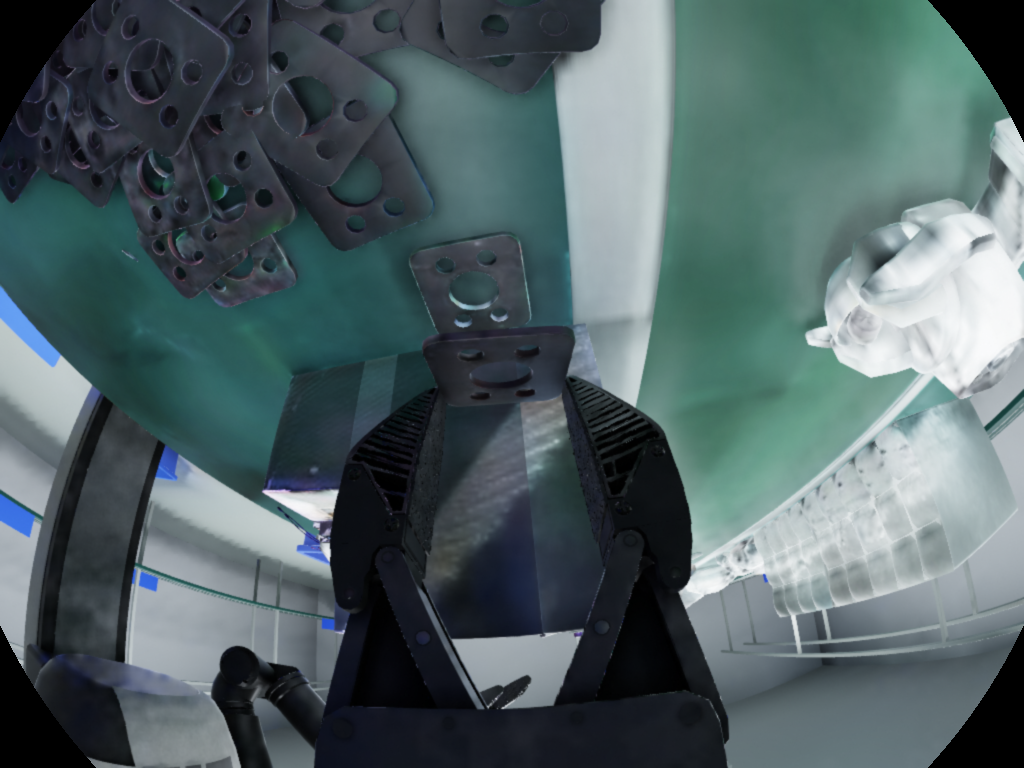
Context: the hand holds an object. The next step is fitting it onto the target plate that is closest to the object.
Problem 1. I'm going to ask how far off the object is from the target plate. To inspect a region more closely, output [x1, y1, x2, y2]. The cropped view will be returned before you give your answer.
[260, 160, 650, 550]
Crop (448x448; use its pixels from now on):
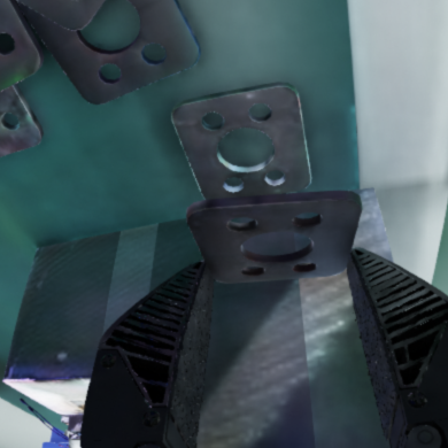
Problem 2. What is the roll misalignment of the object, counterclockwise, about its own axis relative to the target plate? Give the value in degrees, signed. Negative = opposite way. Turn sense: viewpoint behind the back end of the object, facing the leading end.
-7
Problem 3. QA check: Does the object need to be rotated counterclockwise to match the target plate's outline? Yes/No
Yes
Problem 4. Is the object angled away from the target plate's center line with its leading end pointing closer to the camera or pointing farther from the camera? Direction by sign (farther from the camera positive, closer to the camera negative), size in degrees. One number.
-13
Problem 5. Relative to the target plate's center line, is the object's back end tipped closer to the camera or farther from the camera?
farther
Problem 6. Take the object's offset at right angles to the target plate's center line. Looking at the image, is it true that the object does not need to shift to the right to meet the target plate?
Yes
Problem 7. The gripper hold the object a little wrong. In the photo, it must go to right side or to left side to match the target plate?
Left side
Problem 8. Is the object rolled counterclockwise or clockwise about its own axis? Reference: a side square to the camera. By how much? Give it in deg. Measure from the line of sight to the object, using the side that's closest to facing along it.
0 deg
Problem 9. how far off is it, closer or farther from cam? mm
closer, 6 mm
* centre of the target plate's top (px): (245, 151)
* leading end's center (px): (276, 240)
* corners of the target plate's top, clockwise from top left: (165, 107), (297, 82), (314, 189), (205, 207)
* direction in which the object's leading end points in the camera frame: [-0.07, -0.91, 0.40]
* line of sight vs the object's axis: 64 deg
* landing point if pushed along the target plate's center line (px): (269, 139)
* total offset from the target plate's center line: 12 mm
